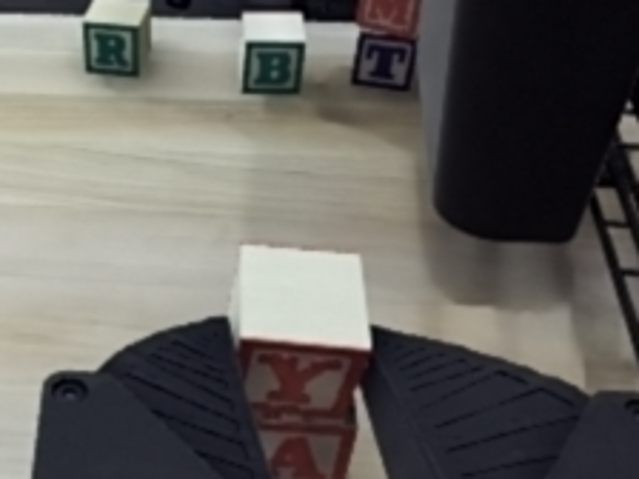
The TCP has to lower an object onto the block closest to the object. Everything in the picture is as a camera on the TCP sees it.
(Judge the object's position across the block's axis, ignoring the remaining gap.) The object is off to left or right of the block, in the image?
Left

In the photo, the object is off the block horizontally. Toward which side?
The left side

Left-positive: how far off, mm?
4.1 mm

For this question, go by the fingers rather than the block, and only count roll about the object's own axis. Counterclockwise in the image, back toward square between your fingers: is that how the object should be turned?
Yes

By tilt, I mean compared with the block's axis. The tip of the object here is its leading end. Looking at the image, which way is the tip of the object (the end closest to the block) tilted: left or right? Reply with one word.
left

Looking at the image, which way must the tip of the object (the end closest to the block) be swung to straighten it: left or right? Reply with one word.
right

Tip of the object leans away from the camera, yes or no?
Yes

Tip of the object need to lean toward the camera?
Yes

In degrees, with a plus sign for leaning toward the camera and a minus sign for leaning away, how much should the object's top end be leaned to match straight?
-5°
